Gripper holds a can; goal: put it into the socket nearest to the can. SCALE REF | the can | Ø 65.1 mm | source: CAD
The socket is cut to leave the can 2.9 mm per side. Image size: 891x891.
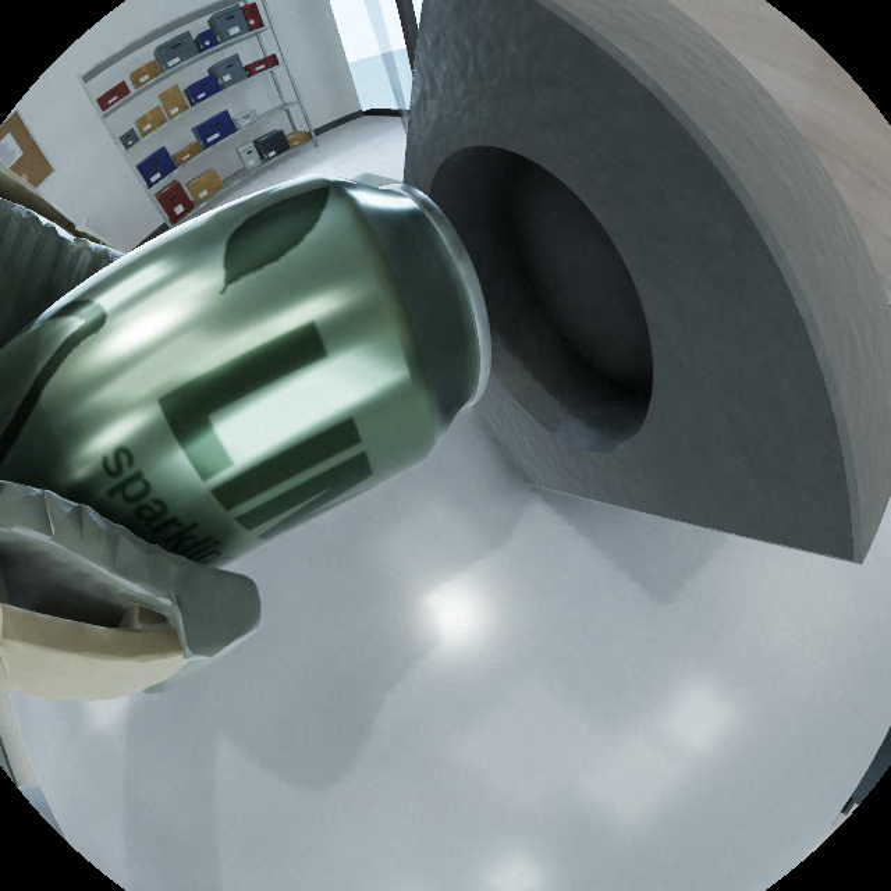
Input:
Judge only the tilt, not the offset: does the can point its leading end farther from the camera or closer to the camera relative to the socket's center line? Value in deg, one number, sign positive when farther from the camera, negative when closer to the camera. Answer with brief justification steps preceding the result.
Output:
If it were straight, the can would be seen about 75° from end-on
It's seen about 68° from end-on
Its rear end leans 75 - 68 = 7° closer to the camera, so its leading end points farther from the camera
Answer: 7
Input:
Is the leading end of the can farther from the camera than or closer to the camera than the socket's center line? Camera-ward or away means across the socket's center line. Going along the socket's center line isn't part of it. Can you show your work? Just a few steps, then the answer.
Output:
Leading end at (420, 298), socket at (517, 310)
Gap along the axis ≈ 14.6 mm
Pushed straight in, it lands at (474, 271)
Its miss has a component of 19.3 px farther from the camera
Scale that way ≈ 1.91 px/mm
Offset = 19.3 / 1.91 = 10.1 mm
Answer: Farther
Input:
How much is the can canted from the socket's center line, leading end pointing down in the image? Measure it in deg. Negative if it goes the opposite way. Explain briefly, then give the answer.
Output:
Leading end at (420, 298)
50 mm back along its center line: (207, 393)
If it were straight, that would be at (229, 417)
The difference has a component of 28.9 px up in the image
At about 4.59 px/mm, that's 28.9 / 4.59 = 6.3 mm
Its rear end leans asin(6.3 / 50) = 7° that way, so its leading end points down in the image
Answer: 7
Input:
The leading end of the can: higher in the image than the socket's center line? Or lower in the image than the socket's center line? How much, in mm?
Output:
Higher, 12.1 mm
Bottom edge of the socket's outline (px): (580, 449)
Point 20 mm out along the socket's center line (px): (437, 354)
